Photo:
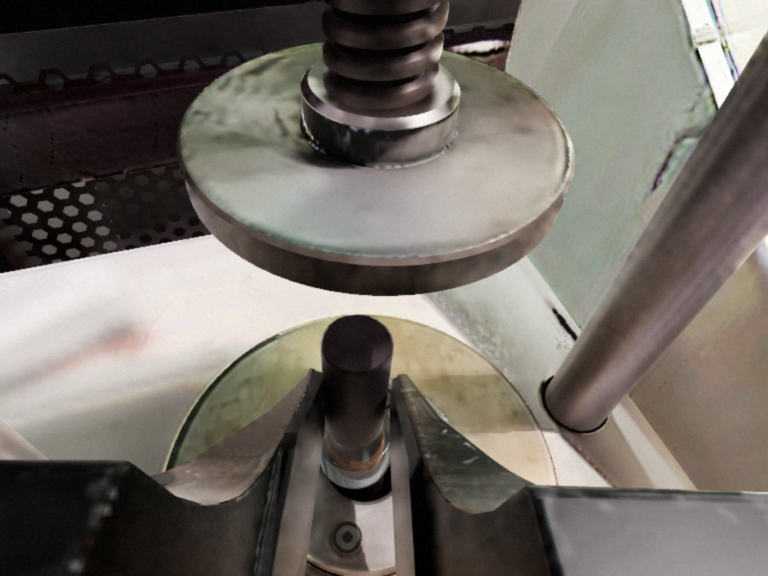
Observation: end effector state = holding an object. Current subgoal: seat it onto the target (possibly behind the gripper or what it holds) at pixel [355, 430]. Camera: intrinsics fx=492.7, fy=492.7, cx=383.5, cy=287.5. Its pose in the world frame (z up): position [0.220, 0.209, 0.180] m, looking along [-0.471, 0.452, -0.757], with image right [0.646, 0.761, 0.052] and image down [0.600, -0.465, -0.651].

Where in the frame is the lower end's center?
(354, 421)

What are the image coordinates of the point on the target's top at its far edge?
(356, 395)

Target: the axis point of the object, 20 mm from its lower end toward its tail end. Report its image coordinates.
(355, 390)

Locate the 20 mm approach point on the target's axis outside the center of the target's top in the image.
(356, 400)

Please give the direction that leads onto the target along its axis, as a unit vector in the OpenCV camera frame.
[-0.05, 0.65, 0.76]

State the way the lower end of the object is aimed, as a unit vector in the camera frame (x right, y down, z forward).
[-0.06, 0.63, 0.77]

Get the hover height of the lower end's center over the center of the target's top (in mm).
2.3

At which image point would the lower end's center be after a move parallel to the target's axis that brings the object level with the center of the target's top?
(354, 424)

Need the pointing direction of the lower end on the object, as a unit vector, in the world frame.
[-0.02, 0.01, -1.00]

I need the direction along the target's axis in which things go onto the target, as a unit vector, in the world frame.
[0.00, 0.00, -1.00]

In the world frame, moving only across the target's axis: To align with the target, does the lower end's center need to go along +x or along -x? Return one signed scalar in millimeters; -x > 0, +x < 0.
-1.9

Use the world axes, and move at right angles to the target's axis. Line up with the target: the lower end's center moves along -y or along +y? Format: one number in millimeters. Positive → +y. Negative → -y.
-1.1

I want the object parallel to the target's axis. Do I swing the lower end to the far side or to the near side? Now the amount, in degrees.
1° to the near side

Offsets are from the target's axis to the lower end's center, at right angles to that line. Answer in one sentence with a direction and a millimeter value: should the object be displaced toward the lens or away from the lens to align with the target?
It should be displaced 2.2 mm toward the lens.

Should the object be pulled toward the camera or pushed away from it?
pulled
